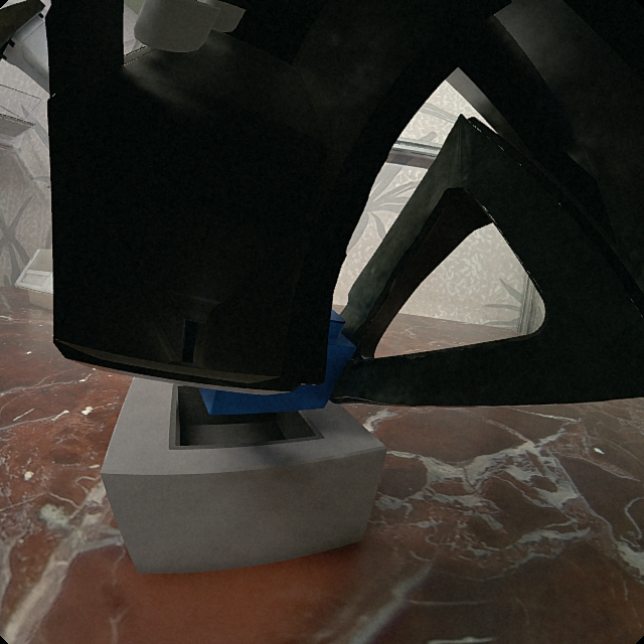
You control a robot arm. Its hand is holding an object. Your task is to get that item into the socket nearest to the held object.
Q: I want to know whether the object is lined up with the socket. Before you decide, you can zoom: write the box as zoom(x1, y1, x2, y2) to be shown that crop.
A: zoom(170, 320, 440, 590)
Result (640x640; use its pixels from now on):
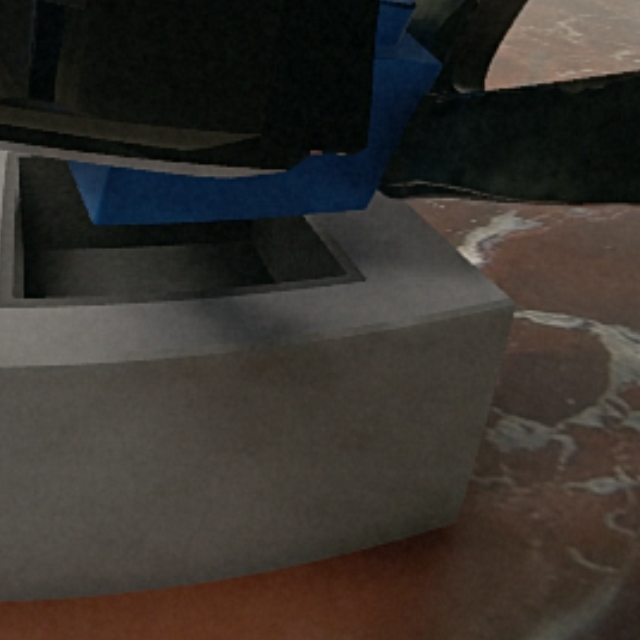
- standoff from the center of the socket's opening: 10.7 mm
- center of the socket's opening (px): (159,212)
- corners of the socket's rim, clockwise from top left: (17,156), (257,152), (348,275), (12,298)
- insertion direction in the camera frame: [-0.11, 0.98, 0.18]

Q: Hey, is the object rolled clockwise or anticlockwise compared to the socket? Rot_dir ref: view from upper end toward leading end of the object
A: anticlockwise

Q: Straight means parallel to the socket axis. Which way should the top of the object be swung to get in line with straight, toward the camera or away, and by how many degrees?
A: Away from the camera, 12°

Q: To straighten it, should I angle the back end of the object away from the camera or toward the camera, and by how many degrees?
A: Away from the camera, 12 degrees

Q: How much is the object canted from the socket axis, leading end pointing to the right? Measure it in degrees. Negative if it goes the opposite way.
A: -15

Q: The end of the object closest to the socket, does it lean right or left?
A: It leans left.
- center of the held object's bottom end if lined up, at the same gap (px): (161,125)
